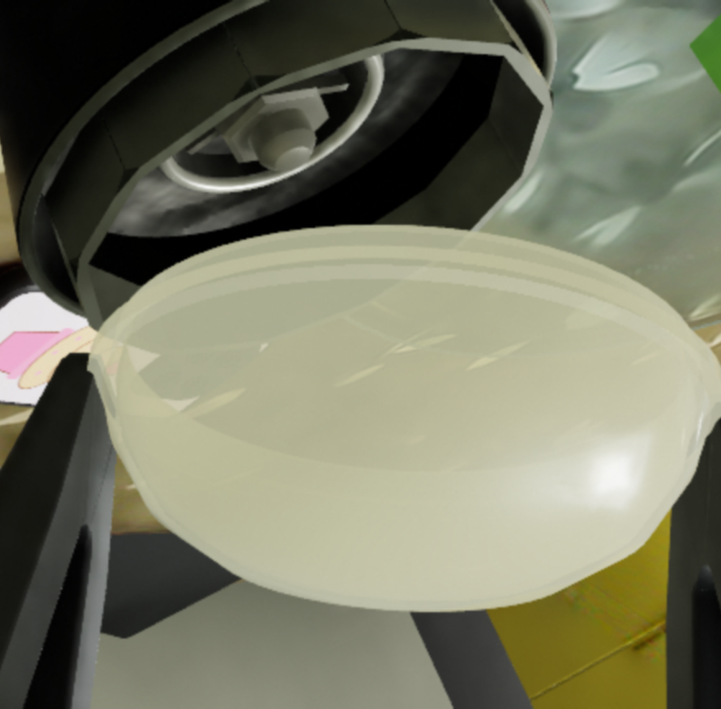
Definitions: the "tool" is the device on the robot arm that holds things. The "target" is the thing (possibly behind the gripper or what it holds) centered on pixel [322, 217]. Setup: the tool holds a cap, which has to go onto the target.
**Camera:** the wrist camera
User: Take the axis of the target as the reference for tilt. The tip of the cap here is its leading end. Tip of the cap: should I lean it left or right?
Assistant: Left.
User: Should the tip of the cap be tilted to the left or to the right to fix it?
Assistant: The tip should be tilted to the left.
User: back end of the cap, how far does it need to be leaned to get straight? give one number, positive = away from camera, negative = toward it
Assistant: +8.1°
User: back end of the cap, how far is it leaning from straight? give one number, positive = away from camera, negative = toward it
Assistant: -8.1°
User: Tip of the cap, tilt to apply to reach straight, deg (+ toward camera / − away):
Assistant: 8.1°
